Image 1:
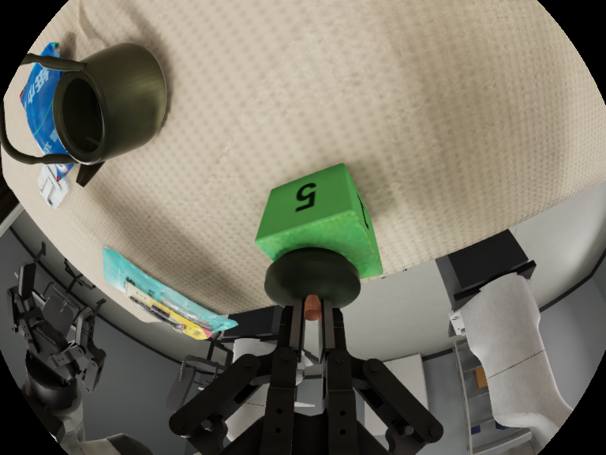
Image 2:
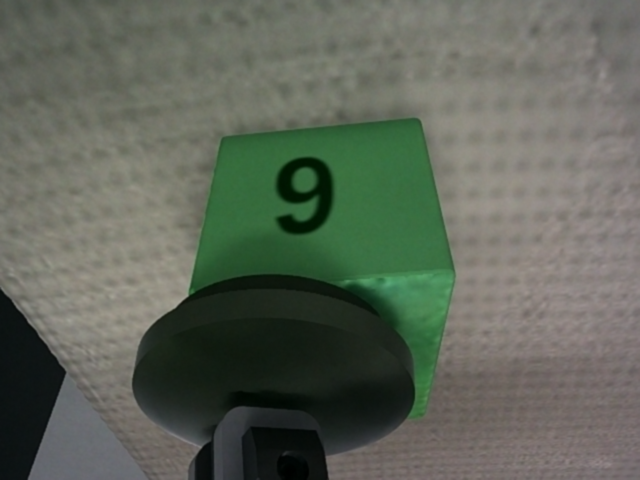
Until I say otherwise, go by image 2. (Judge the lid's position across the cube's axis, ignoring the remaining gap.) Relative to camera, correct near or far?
Far
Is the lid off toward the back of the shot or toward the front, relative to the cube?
Toward the front
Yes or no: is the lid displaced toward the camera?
Yes
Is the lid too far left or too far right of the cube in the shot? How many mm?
Left, 9.8 mm
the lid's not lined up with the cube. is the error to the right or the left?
to the left
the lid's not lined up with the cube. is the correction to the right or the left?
to the right
